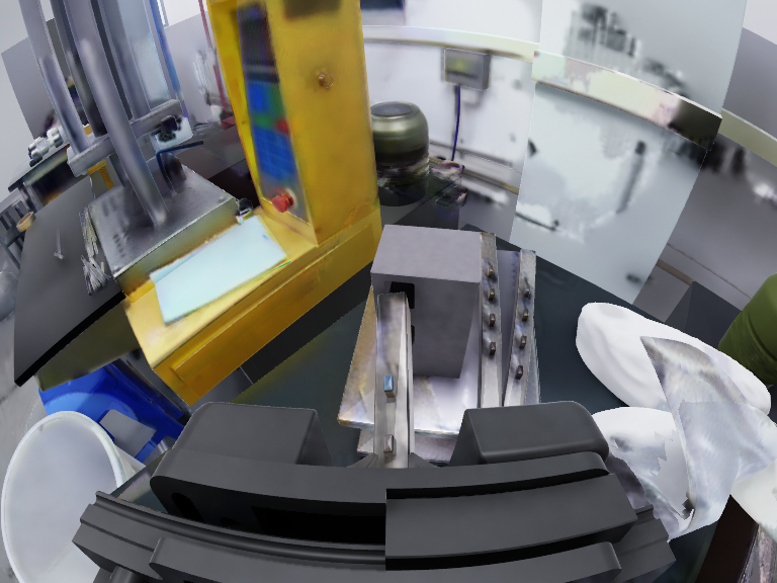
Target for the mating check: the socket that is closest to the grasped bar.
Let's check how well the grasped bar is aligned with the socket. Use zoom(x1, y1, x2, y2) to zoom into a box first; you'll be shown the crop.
zoom(280, 250, 470, 440)
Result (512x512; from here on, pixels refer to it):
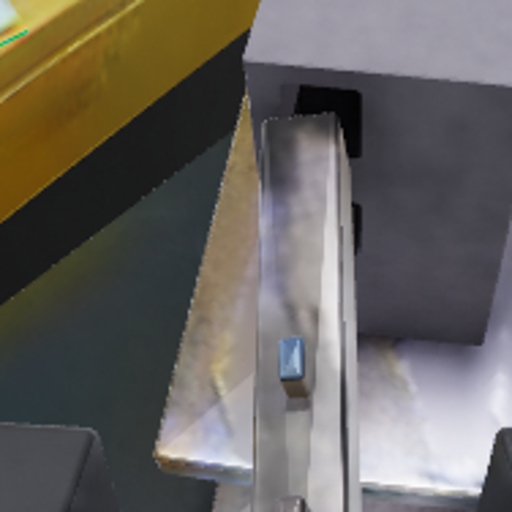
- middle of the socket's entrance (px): (321, 122)
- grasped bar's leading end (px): (307, 144)
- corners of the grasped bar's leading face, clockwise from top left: (261, 117), (337, 108), (350, 169), (279, 176)
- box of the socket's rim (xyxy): [278, 82, 361, 159]
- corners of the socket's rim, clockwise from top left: (278, 82), (361, 90), (361, 159), (285, 151)
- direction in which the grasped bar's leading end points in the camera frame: [0.00, -0.76, 0.64]
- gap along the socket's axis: 6.4 mm
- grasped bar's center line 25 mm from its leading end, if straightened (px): (286, 239)
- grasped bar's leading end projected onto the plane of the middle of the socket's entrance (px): (312, 122)
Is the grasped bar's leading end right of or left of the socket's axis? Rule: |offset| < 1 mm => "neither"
left
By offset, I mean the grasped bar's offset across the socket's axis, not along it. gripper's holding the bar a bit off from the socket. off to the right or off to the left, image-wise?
to the left
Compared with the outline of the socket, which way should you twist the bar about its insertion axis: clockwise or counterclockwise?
Twist it clockwise.
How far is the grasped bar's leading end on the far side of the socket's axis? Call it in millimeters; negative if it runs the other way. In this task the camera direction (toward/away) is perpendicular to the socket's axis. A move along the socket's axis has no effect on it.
+0.6
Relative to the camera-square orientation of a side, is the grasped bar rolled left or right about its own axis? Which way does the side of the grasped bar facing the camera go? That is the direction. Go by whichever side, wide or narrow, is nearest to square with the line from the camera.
left
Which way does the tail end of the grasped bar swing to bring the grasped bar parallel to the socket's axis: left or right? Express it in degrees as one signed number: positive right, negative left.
-10
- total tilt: 10°
